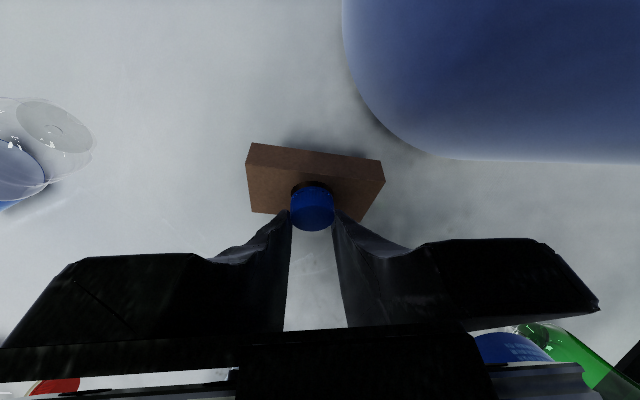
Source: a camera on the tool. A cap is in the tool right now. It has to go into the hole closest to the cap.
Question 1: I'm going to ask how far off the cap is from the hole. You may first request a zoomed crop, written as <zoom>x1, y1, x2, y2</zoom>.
<zoom>260, 160, 360, 260</zoom>
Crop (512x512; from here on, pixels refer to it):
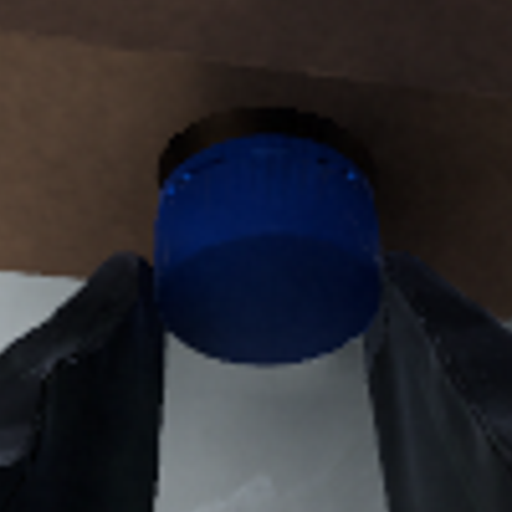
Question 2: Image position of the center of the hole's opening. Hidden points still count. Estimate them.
(267, 182)
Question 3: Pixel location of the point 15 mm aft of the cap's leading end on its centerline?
(269, 303)
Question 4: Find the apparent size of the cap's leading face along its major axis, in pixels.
217 px
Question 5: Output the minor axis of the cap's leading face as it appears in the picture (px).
145 px
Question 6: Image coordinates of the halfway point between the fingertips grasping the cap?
(267, 229)
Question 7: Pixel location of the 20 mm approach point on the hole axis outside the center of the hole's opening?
(264, 306)
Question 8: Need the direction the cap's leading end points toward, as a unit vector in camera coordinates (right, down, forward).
[-0.05, -0.74, 0.67]
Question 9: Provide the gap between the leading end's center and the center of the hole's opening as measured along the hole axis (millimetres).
5 mm
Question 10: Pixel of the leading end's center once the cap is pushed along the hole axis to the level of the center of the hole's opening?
(267, 184)
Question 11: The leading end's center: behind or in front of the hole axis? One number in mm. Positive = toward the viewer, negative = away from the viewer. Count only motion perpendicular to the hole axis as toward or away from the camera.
-1
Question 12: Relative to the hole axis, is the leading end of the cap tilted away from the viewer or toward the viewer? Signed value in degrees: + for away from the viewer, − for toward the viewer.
5
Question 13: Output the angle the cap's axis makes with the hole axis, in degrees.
5°
